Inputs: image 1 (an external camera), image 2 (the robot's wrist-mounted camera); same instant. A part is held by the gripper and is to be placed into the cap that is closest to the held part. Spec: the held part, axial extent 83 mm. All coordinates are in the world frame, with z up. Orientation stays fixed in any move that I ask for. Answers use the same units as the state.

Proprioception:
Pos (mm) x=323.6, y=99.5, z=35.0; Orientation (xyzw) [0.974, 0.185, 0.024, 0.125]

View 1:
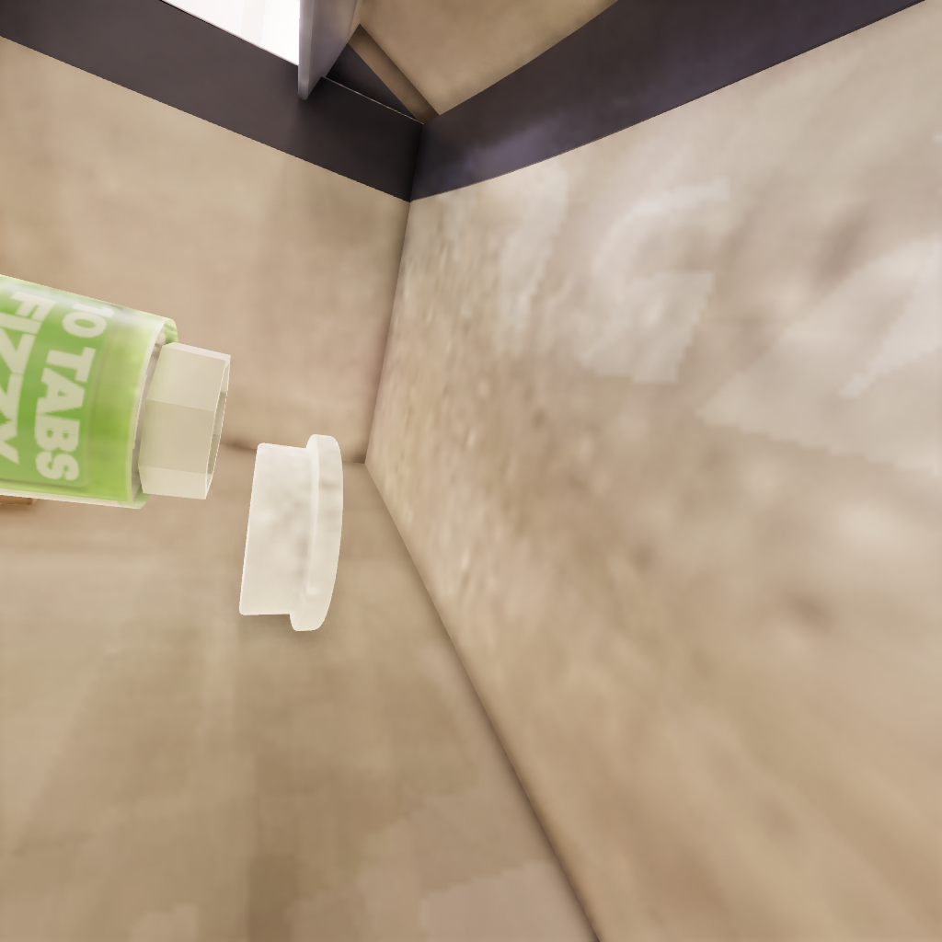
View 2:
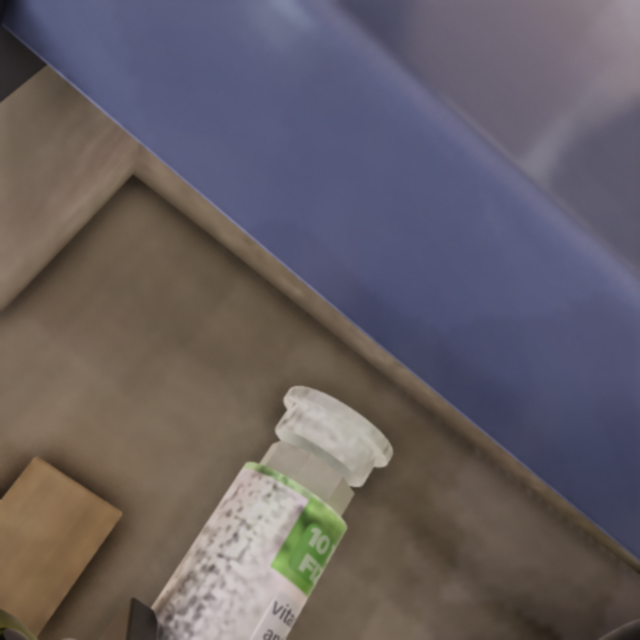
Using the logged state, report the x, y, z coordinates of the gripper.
x=323.6, y=99.5, z=35.0

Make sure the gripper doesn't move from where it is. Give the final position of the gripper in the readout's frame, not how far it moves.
x=323.6, y=99.5, z=35.0
